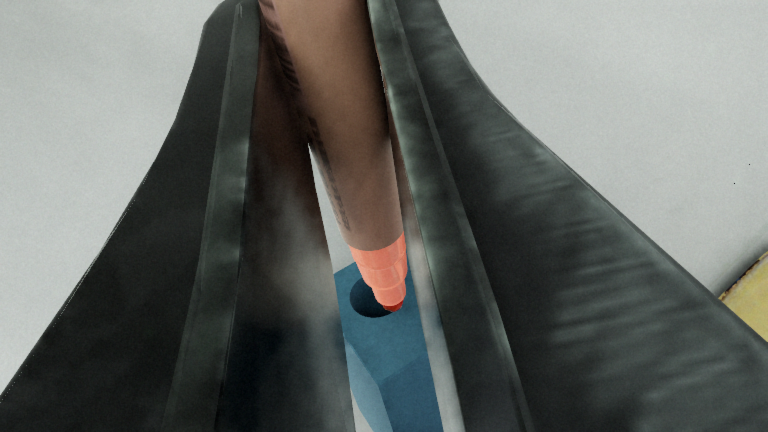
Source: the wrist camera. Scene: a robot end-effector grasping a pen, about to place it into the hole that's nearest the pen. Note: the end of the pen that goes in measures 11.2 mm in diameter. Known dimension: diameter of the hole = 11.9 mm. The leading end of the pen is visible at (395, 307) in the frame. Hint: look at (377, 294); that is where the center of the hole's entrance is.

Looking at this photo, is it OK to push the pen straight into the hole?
Not yet. Swing the pen's tail end 5° further from the camera, pivoting on its leading end. Shift the pen 2.8 mm to the left and 6.9 mm further from the camera. Then push it straight in.
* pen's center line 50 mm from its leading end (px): (345, 113)
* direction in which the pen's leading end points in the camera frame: [0.15, 0.63, 0.76]
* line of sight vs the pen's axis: 31°
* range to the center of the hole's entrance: 12.2 cm
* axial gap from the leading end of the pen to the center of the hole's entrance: 3.1 mm
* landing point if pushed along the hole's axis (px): (397, 316)
